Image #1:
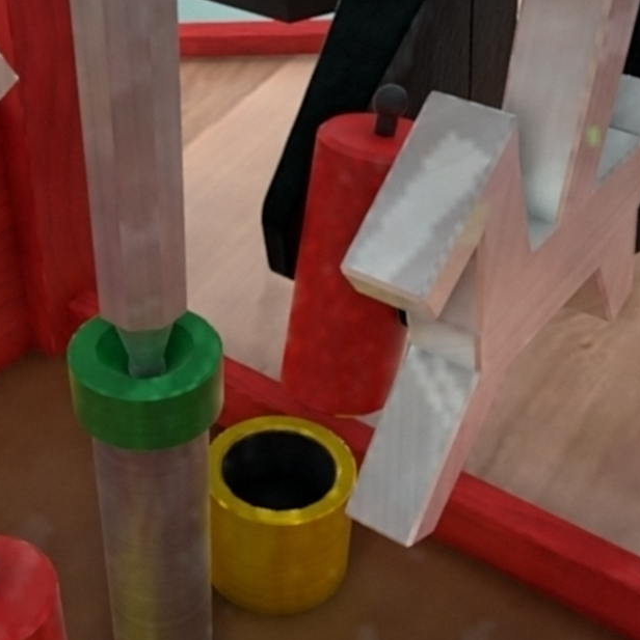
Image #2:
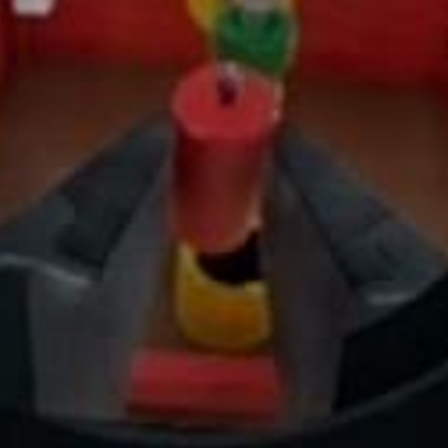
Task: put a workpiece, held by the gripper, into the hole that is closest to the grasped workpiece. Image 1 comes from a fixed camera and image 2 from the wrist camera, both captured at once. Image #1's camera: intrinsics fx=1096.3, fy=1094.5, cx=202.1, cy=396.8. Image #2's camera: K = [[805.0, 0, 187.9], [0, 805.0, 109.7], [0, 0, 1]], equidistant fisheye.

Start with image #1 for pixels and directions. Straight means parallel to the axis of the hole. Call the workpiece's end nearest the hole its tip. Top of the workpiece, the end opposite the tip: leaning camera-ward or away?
Away

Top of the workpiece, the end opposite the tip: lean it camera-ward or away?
Camera-ward

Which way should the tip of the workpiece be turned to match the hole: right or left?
Right

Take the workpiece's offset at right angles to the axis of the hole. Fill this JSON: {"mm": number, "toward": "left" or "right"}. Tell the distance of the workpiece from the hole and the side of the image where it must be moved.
{"mm": 6, "toward": "left"}
